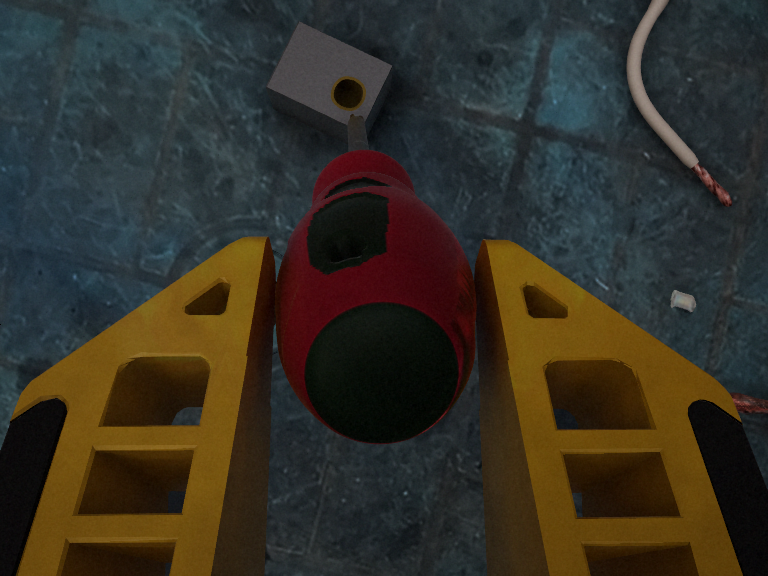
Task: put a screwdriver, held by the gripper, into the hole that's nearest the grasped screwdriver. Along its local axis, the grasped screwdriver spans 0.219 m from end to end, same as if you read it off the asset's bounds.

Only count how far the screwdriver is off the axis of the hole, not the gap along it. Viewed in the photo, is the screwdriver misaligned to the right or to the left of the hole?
Right

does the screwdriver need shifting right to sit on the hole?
no

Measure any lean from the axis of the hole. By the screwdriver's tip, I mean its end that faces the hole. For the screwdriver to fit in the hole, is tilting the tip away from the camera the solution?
No

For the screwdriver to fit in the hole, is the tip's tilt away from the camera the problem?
Yes

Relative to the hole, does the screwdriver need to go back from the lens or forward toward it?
Back from the lens, 9.7 mm.
